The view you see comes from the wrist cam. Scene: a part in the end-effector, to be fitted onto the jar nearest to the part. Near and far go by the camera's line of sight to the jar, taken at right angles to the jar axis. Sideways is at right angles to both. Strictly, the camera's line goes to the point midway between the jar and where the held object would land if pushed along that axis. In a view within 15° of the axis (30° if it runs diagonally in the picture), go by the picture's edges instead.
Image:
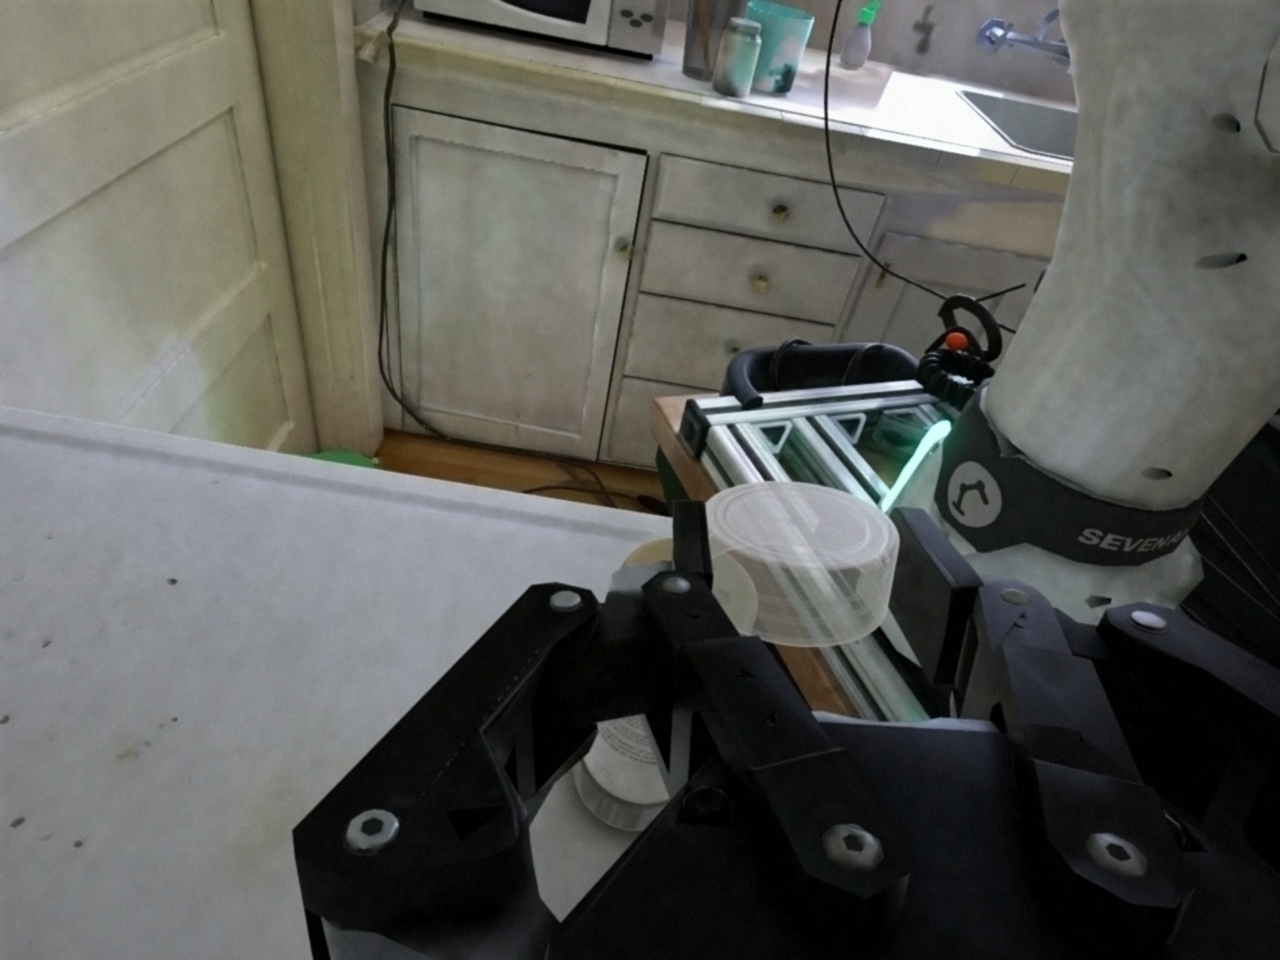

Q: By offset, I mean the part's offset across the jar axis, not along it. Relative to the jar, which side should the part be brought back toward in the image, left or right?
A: Left
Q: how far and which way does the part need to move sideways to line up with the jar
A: 23.4 mm left
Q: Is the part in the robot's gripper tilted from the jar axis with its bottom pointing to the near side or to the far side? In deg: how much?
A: near side, 13.5 degrees
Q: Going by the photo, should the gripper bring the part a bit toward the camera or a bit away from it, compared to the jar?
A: A bit away from the camera, 13.1 mm.
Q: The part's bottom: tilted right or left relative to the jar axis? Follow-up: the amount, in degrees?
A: right, 12.4 degrees
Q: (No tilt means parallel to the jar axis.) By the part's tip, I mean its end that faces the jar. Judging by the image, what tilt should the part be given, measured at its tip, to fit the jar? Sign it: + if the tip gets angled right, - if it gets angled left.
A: -12.4°
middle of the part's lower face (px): [788, 589]
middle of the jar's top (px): [688, 587]
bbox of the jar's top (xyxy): [618, 536, 758, 647]
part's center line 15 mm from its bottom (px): [796, 532]
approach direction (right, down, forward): [-0.15, 0.75, 0.65]
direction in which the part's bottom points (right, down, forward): [-0.02, 0.91, 0.41]
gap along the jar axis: 26.4 mm
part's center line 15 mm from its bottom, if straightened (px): [808, 544]
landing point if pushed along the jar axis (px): [759, 656]
